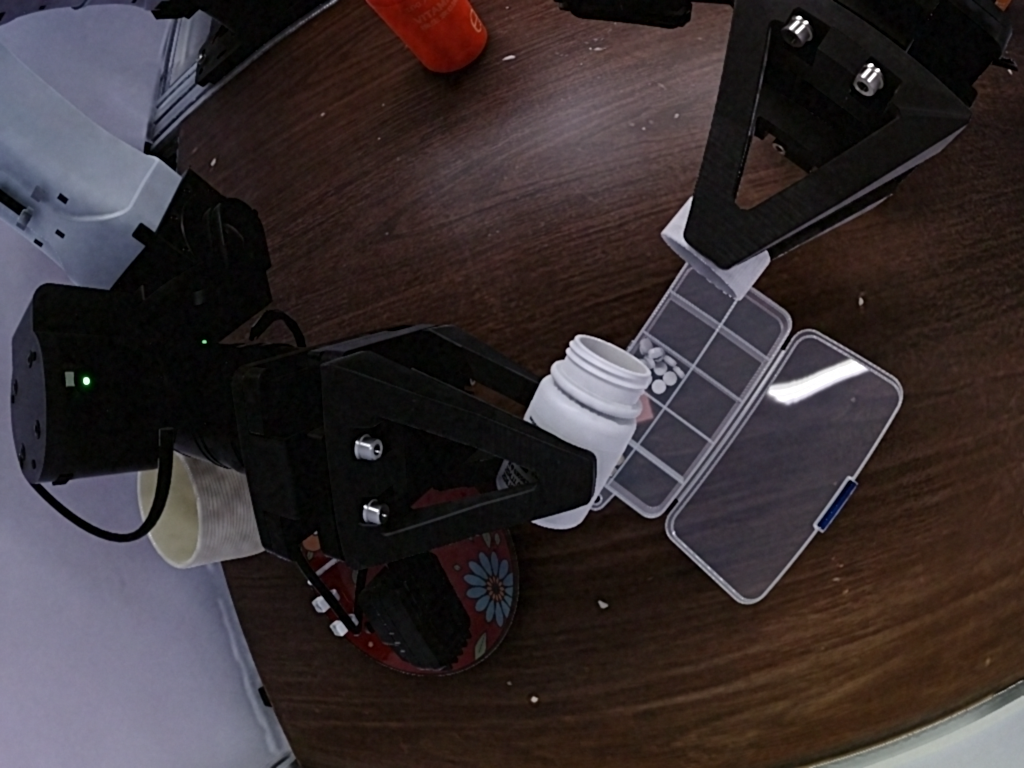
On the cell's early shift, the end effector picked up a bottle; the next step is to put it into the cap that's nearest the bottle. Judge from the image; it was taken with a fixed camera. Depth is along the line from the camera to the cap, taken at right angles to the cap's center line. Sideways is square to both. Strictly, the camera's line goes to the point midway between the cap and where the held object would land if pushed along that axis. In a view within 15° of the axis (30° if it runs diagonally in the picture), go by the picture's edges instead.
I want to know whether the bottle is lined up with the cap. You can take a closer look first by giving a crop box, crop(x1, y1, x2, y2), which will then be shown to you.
crop(460, 180, 770, 490)
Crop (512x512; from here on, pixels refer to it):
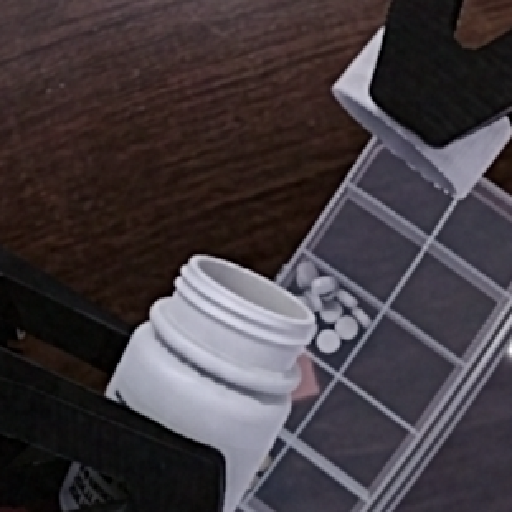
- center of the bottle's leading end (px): (254, 288)
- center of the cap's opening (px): (397, 143)
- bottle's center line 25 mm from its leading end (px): (195, 405)
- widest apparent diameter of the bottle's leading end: 140 px
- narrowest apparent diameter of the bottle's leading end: 30 px
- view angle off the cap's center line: 83°
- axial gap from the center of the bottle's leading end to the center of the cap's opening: 36.0 mm
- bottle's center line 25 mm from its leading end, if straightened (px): (167, 390)
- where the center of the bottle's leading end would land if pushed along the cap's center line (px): (382, 132)
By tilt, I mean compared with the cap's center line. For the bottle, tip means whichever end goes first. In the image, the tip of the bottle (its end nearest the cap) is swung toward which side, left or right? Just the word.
left
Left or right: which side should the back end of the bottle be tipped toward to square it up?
Left
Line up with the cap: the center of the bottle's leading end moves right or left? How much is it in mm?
right, 3.2 mm
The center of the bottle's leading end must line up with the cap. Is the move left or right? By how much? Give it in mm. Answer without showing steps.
right, 3.2 mm
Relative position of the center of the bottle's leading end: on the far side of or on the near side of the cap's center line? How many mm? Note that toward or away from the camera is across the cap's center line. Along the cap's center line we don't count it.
Hard to tell from this view: somewhere between 2.0 mm to the near side and 9.0 mm to the far side. I'd look again from closer, or from another side.
